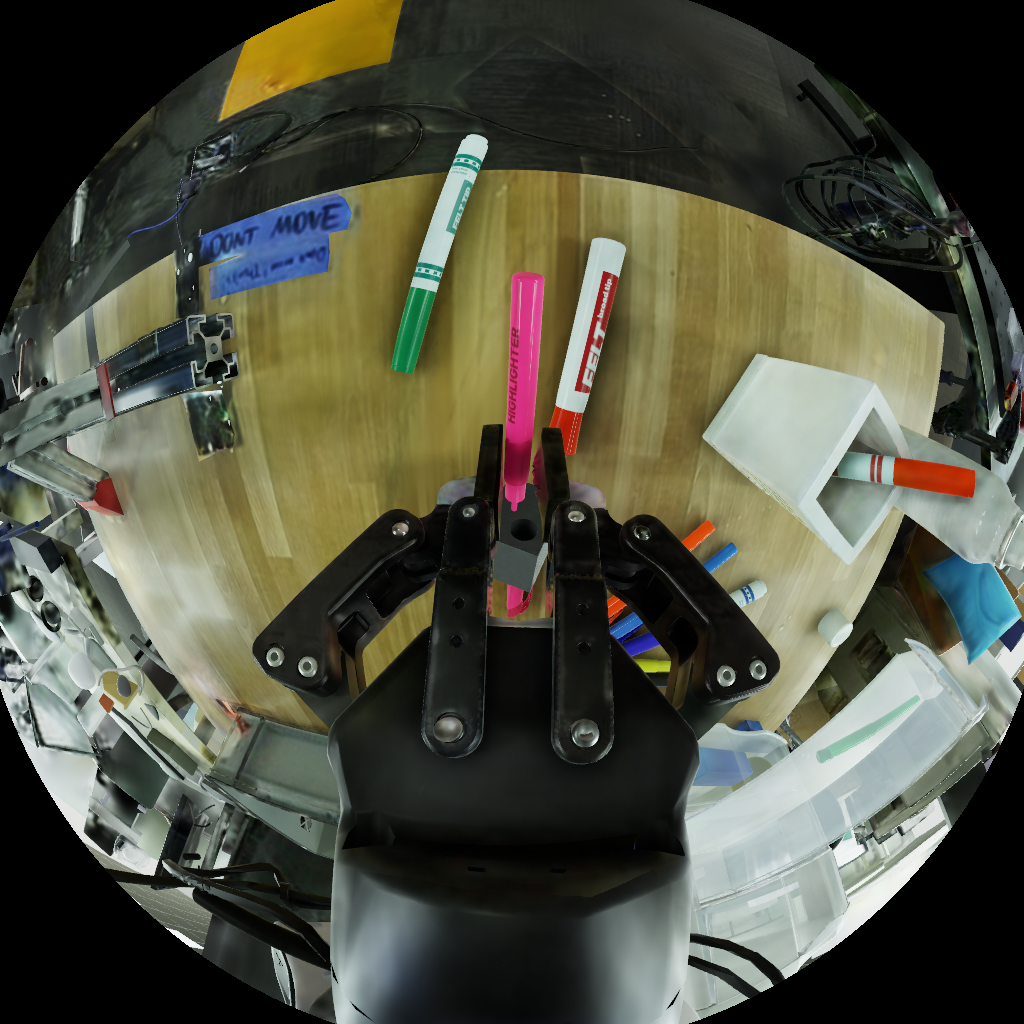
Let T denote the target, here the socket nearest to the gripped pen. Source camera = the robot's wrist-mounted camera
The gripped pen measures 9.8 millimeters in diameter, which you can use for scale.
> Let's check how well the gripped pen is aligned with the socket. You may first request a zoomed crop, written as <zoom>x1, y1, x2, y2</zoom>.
<zoom>450, 420, 590, 560</zoom>
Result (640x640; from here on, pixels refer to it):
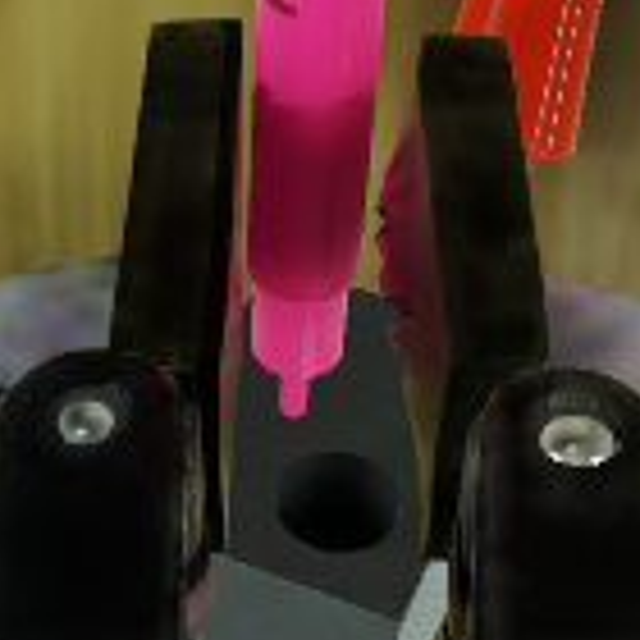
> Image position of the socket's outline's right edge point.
(401, 508)
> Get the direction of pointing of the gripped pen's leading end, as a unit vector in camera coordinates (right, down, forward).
[-0.04, 0.64, 0.77]
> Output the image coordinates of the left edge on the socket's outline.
(273, 493)
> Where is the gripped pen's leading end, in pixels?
(293, 412)
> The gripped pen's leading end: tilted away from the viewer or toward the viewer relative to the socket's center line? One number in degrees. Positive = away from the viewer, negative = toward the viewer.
0
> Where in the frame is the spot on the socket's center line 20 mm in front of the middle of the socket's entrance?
(356, 364)
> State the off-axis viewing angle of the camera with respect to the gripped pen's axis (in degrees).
40
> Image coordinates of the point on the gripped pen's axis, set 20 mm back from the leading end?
(302, 262)
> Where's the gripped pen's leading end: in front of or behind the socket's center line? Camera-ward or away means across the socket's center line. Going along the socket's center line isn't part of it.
behind
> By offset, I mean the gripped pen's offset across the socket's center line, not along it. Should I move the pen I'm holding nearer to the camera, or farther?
I should move it nearer.
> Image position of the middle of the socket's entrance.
(337, 500)
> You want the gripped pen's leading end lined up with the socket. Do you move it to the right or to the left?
right
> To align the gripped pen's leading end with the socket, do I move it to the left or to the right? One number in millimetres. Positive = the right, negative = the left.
5
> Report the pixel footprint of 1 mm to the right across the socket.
10.1
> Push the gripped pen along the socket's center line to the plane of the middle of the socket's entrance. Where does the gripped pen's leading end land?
(286, 481)
